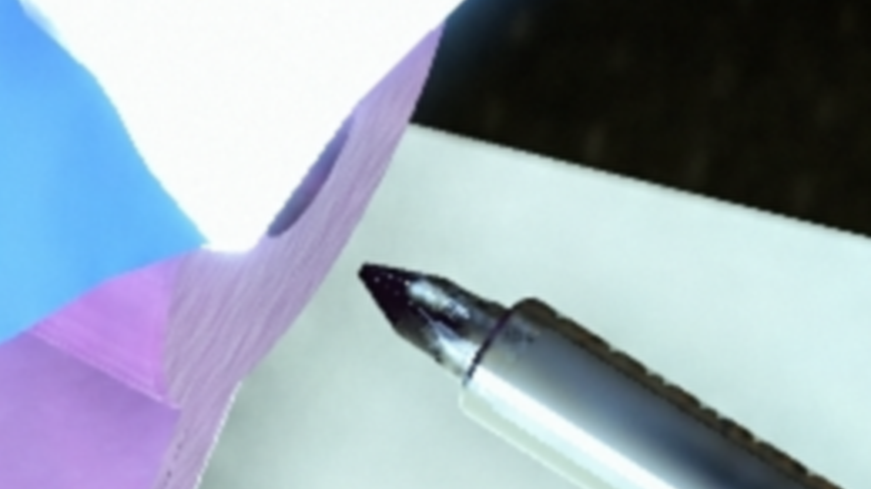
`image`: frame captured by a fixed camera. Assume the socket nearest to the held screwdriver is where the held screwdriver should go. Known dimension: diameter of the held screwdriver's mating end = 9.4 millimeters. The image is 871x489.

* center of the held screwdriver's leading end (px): (361,268)
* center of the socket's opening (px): (313,149)
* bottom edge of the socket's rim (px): (269,236)
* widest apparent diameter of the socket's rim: 195 px
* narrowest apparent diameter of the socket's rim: 52 px
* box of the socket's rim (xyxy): [263, 62, 363, 236]
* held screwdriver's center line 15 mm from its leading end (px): (541,381)
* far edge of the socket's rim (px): (336,161)
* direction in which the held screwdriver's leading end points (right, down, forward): [-0.82, -0.53, 0.22]
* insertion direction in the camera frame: [-0.86, -0.45, 0.24]
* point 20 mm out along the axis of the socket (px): (565,278)
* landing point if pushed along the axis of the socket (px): (287,230)
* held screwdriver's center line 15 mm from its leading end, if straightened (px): (549,365)
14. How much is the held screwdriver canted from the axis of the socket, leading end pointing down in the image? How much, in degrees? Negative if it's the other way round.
-5
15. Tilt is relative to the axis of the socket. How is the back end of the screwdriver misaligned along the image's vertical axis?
Tilted down
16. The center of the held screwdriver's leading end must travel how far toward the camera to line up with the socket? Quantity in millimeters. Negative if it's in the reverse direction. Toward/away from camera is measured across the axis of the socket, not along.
3.5
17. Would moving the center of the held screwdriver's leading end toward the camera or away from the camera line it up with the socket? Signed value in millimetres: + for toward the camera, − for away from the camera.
3.5
